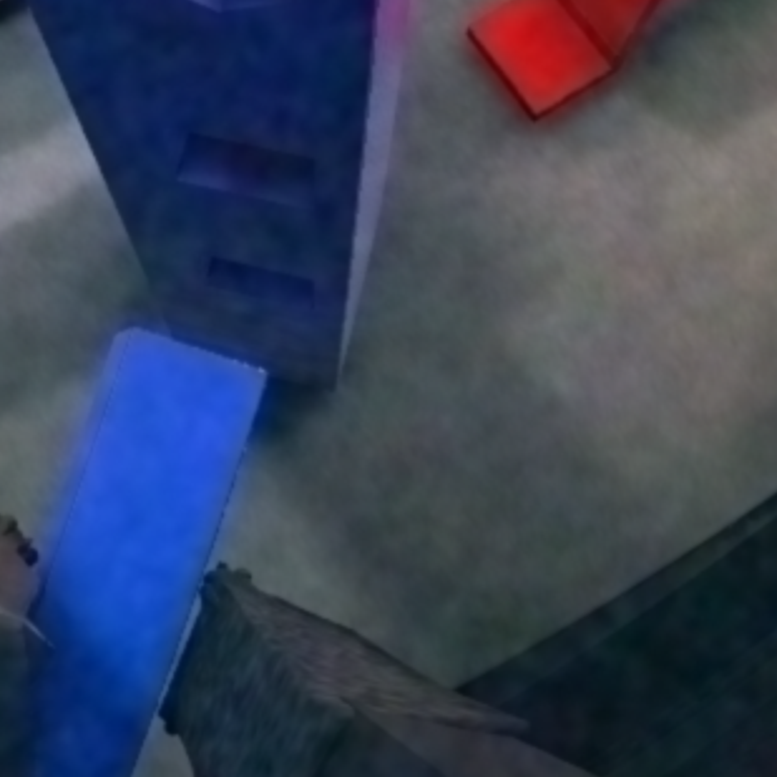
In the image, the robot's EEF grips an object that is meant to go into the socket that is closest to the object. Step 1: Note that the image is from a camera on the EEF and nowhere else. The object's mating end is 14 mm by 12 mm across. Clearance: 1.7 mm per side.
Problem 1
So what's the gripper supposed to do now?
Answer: Swing the object's back end 6° toward the camera, pivoting on its leading end. Turn it 19° counterclockwise, as seen from its back end. Move the object 10 mm away from the camera. Then guide it straight in.
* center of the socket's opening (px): (240, 170)
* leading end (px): (189, 351)
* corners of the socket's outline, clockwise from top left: (159, 126), (315, 159), (314, 210), (175, 179)
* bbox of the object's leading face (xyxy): [115, 325, 270, 375]
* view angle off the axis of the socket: 69°
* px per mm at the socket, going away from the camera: 3.2
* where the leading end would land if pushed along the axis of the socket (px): (250, 135)
